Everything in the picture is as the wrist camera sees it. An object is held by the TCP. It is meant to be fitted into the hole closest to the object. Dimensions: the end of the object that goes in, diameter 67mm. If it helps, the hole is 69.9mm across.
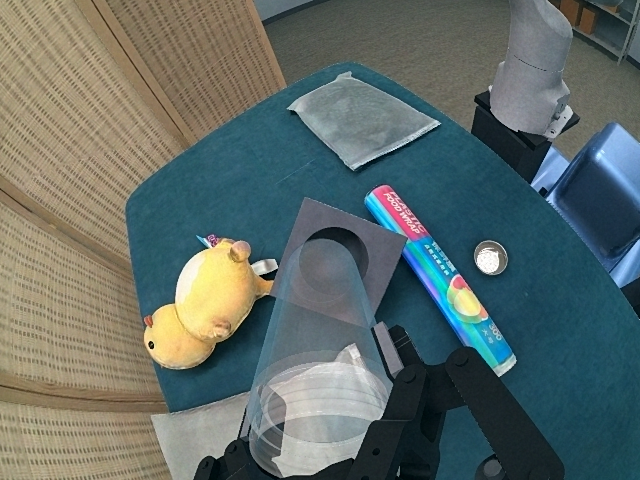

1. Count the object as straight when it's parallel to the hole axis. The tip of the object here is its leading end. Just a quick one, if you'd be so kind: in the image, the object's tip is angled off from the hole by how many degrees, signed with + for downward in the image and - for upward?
-7°
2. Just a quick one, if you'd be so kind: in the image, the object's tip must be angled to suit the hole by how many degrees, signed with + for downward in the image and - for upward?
+7°
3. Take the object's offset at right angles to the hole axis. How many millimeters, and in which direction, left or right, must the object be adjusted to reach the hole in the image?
13 mm, right
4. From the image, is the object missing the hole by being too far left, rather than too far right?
Yes
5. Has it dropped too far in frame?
Yes
